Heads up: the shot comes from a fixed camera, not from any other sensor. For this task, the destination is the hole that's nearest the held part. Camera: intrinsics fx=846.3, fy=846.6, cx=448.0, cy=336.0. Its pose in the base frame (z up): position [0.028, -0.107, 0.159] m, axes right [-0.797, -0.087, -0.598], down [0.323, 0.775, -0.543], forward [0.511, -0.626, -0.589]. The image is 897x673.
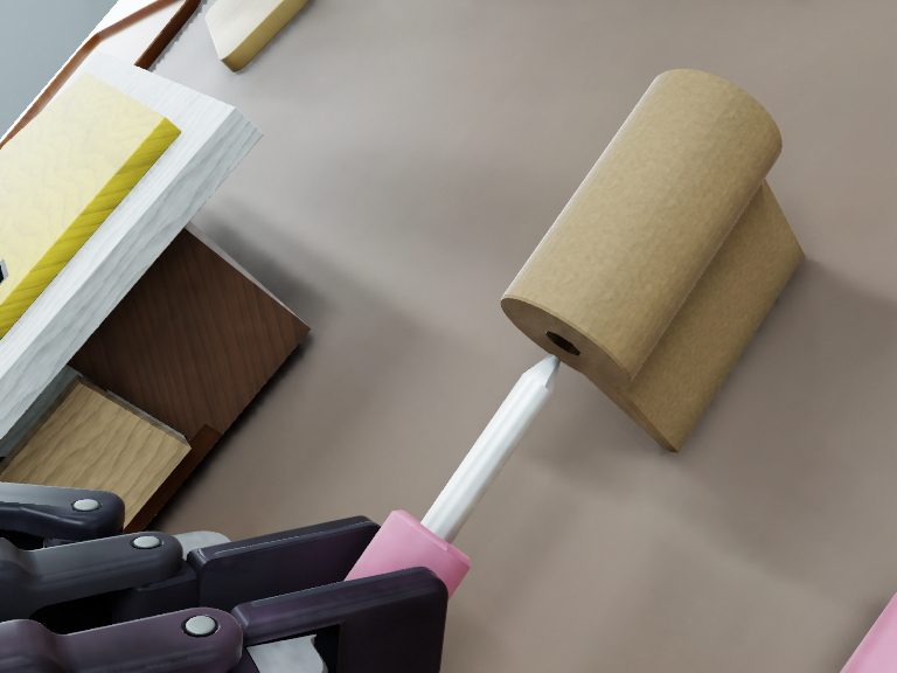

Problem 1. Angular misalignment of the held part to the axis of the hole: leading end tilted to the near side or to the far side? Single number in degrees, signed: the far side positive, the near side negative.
0.6
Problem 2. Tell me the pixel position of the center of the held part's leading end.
(556, 357)
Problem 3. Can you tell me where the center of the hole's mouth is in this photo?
(562, 343)
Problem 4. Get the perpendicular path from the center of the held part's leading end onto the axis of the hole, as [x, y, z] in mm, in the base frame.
[-1.3, 1.1, 2.3]
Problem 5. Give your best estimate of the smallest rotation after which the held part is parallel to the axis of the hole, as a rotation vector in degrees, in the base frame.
[0, 0, 0]
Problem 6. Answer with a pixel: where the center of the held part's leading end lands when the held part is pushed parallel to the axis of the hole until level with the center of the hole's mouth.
(562, 347)
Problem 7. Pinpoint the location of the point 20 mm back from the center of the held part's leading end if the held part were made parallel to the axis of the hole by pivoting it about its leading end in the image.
(500, 439)
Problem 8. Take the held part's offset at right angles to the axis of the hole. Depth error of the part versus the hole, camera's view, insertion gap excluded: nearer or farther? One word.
farther
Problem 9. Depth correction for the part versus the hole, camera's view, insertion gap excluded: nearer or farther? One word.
nearer
